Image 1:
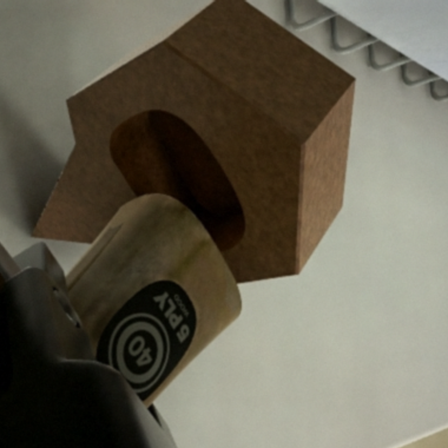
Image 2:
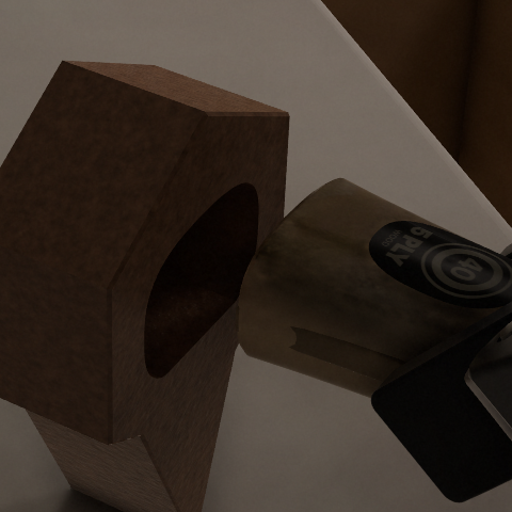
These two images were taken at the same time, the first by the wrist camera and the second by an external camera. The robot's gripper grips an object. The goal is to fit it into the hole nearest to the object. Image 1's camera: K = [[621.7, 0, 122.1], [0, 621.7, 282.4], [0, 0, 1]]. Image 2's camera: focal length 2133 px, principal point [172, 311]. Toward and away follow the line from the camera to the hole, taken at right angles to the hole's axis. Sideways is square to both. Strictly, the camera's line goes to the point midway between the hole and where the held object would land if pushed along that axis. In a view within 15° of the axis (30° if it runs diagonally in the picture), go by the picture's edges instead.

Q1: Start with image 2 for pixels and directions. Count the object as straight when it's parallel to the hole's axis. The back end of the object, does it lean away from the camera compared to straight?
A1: No

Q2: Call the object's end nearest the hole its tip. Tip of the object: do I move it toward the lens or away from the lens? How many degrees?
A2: Toward the lens, 3.2°

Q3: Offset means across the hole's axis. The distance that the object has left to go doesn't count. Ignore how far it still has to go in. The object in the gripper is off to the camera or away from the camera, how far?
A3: Away from the camera, 11.0 mm.

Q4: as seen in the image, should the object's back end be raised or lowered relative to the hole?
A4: it should be raised.

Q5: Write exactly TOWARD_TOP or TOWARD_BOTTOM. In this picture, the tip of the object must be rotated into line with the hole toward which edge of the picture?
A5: TOWARD_BOTTOM

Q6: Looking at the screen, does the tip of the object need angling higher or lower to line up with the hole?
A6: Lower

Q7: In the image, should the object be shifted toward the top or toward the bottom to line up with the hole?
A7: Toward the bottom
